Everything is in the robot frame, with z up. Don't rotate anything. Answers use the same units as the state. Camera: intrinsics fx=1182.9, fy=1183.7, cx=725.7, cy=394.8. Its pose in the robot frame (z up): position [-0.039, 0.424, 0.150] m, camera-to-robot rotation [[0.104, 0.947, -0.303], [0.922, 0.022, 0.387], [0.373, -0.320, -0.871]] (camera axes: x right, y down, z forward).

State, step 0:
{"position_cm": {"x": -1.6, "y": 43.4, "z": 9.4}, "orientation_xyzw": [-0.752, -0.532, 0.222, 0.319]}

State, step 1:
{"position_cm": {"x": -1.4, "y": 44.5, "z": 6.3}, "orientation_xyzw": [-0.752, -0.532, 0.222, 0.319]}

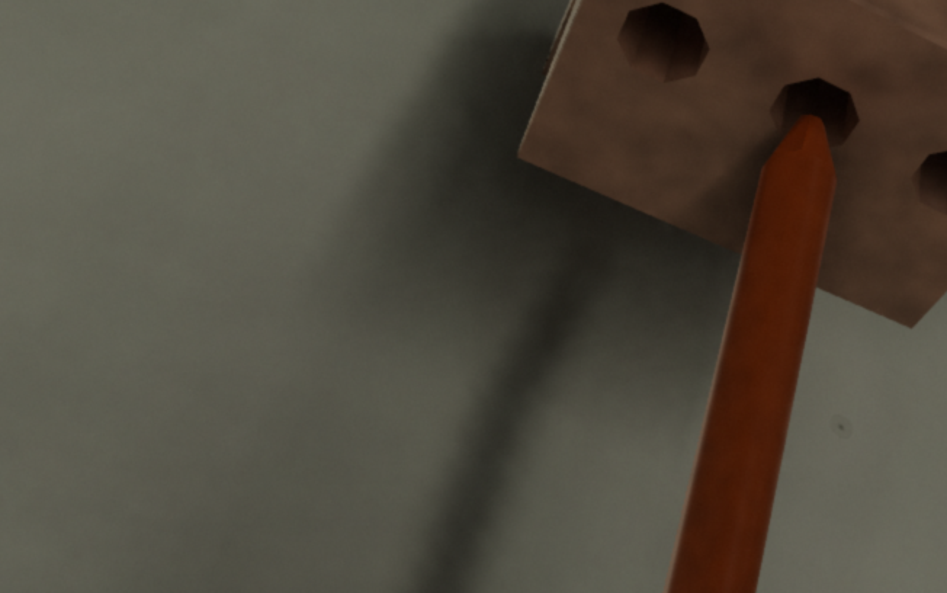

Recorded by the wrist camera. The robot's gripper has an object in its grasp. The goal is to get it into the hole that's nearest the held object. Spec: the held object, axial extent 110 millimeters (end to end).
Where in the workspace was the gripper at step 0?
{"x": -1.6, "y": 43.4, "z": 9.4}

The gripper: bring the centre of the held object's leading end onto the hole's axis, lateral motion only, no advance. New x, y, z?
{"x": -1.4, "y": 44.5, "z": 6.4}

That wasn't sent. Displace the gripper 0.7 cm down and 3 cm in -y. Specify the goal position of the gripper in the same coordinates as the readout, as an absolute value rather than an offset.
{"x": -1.4, "y": 41.5, "z": 5.6}
